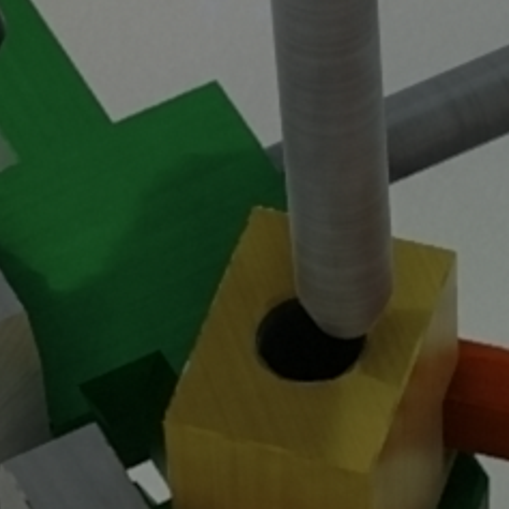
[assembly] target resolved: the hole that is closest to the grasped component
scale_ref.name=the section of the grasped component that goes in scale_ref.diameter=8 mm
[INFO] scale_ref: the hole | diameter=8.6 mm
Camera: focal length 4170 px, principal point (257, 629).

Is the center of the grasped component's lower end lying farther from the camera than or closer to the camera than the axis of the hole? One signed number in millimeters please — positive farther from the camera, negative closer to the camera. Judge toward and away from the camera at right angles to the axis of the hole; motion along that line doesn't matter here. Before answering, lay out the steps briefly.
Bottom at (347, 315), hole at (310, 335)
Gap along the axis ≈ 3.7 mm
Pushed straight in, it lands at (348, 343)
Its miss has a component of 9.1 px closer to the camera
Scale that way ≈ 9.62 px/mm
Offset = 9.1 / 9.62 = 0.9 mm
So: -0.9

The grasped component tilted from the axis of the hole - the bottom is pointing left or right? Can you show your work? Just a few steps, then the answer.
Bottom at (347, 315)
30 mm back along its center line: (328, 67)
If it were straight, that would be at (340, 70)
The difference has a component of 11.6 px left
At about 13.21 px/mm, that's 11.6 / 13.21 = 0.9 mm
Its rear end leans asin(0.9 / 30) = 2° that way, so its bottom points right
So: Right

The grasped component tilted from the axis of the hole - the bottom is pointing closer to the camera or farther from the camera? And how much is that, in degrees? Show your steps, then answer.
If it were straight, the grasped component would be seen about 38° from end-on
It's seen about 39° from end-on
Its rear end leans 39 - 38 = 1° farther from the camera, so its bottom points closer to the camera
So: 1° closer

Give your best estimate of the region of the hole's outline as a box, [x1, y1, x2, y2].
[256, 293, 363, 378]

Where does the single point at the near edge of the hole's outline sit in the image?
(311, 378)

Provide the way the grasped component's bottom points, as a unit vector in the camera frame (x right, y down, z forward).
[0.06, 0.56, 0.82]
